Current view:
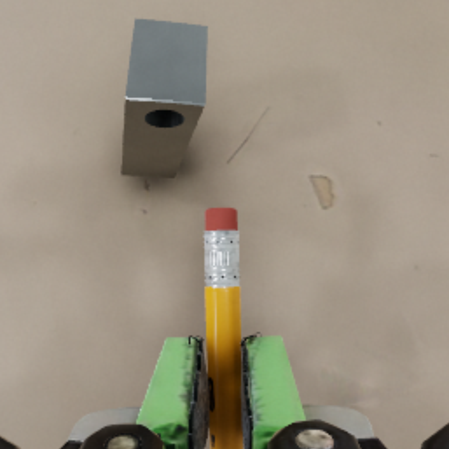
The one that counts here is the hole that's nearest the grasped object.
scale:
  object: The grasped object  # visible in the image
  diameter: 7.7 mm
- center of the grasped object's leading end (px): [220, 208]
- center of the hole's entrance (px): [164, 119]
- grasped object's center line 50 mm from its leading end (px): [226, 431]
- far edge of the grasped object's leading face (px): [219, 210]
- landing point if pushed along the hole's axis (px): [221, 106]
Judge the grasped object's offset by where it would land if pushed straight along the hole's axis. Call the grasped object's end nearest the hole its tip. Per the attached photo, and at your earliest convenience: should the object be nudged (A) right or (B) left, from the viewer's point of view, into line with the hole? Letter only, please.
B
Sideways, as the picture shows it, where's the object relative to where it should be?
Too far right
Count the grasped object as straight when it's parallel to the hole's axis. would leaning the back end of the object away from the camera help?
no
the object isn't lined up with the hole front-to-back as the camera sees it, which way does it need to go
back, away from the camera
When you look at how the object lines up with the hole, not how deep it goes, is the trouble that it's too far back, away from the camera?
No
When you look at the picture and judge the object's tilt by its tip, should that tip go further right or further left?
The tip should go further right.
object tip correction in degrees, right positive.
2
